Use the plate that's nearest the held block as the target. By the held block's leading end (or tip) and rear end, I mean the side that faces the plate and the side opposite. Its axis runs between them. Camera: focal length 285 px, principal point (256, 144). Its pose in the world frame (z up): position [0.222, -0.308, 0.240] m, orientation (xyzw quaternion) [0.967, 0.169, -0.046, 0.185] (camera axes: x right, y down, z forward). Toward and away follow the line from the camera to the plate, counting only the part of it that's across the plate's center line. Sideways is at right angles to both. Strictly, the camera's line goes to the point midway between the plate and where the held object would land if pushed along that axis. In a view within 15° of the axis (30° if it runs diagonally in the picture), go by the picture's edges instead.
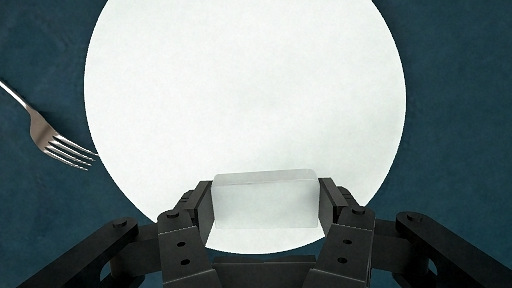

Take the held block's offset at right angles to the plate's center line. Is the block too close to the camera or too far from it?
Too far

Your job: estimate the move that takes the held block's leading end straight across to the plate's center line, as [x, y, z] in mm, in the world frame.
[-33.7, 19.8, 0.0]

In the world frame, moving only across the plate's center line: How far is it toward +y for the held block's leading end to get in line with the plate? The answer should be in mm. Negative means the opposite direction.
19.8

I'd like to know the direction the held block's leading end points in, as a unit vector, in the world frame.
[-0.14, 0.04, -0.99]

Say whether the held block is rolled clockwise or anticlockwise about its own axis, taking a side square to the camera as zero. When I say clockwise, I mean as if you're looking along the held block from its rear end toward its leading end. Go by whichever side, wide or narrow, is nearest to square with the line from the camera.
anticlockwise

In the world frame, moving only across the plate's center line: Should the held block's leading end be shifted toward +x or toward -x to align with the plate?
-x

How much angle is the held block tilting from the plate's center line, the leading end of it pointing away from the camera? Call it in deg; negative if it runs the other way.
-1

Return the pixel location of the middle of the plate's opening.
(232, 124)

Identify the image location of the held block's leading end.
(265, 193)

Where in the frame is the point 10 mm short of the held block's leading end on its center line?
(265, 203)

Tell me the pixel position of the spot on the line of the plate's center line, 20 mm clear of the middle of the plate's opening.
(224, 134)

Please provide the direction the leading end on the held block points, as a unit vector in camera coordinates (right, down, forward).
[0.03, -0.42, 0.91]

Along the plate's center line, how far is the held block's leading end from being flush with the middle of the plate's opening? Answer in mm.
32.8 mm

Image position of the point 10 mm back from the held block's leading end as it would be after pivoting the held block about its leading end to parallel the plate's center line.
(263, 202)

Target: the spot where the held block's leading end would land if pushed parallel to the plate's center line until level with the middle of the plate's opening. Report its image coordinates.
(271, 168)

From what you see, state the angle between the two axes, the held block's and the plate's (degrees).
8°
